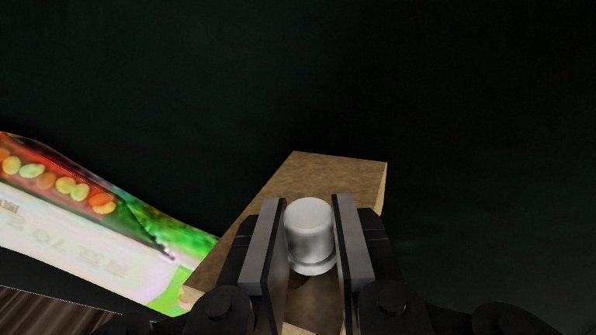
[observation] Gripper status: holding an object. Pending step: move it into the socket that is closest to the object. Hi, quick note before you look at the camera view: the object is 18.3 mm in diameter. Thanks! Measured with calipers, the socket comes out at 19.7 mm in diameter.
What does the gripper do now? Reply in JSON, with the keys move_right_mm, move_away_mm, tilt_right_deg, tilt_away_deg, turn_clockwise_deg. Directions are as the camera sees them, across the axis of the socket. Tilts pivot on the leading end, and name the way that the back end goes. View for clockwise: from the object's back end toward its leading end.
{"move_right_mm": -9.5, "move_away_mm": -1.0, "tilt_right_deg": 1, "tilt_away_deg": 3, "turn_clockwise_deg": 0}
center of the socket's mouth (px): (285, 265)
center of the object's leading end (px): (311, 252)
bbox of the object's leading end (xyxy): [284, 231, 338, 276]
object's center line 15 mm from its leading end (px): (308, 221)
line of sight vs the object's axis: 38°
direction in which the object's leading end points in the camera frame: [0.09, 0.81, 0.58]
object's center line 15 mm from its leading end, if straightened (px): (309, 219)
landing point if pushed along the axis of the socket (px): (312, 259)
